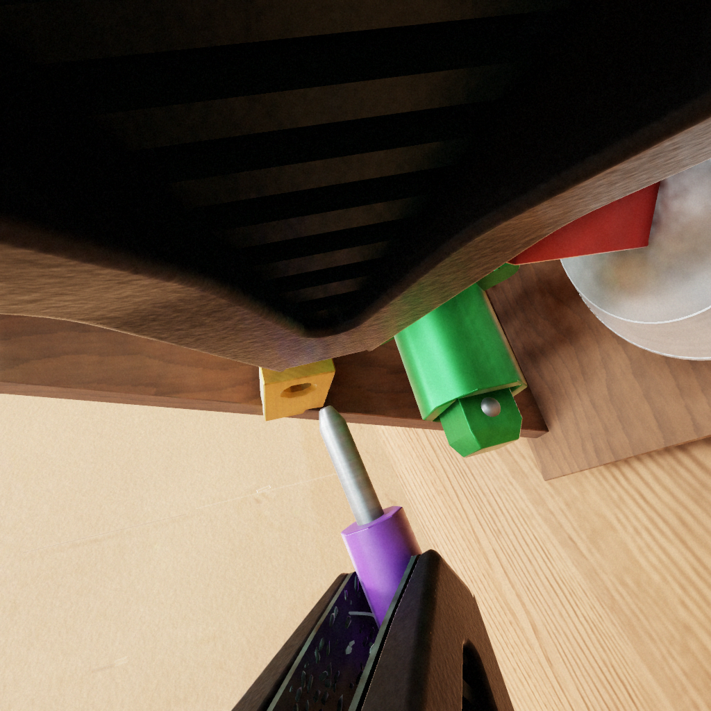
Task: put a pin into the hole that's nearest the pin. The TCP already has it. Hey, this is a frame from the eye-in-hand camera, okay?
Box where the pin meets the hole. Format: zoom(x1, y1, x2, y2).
zoom(200, 340, 440, 580)
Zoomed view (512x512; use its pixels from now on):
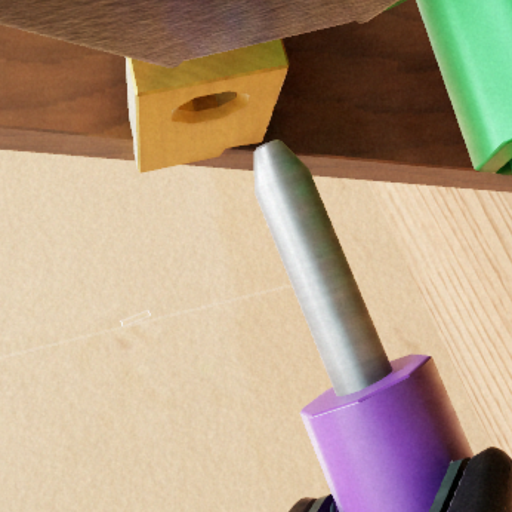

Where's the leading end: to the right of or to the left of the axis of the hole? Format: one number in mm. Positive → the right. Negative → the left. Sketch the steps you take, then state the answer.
Leading end at (266, 144), hole at (210, 107)
Gap along the axis ≈ 7.0 mm
Pushed straight in, it lands at (250, 81)
Its miss has a component of 45.6 px to the right
Scale that way ≈ 9.42 px/mm
Offset = 45.6 / 9.42 = 4.8 mm
Answer: 4.8

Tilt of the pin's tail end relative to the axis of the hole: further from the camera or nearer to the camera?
Further

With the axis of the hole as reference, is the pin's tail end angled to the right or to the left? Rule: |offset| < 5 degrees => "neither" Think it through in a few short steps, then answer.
Leading end at (266, 144)
30 mm back along its center line: (385, 432)
If it were straight, that would be at (346, 455)
The difference has a component of 45.7 px to the right
At about 10.76 px/mm, that's 45.7 / 10.76 = 4.2 mm
Its tail end leans asin(4.2 / 30) = 8° that way, so its leading end points to the left
Answer: Right

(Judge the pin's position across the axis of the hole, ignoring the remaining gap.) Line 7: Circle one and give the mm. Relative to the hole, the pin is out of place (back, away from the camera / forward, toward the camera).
Forward, toward the camera, 4.7 mm

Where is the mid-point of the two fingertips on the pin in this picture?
(431, 510)

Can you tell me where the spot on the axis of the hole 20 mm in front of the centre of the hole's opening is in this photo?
(253, 290)

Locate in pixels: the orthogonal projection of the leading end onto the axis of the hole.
(224, 167)
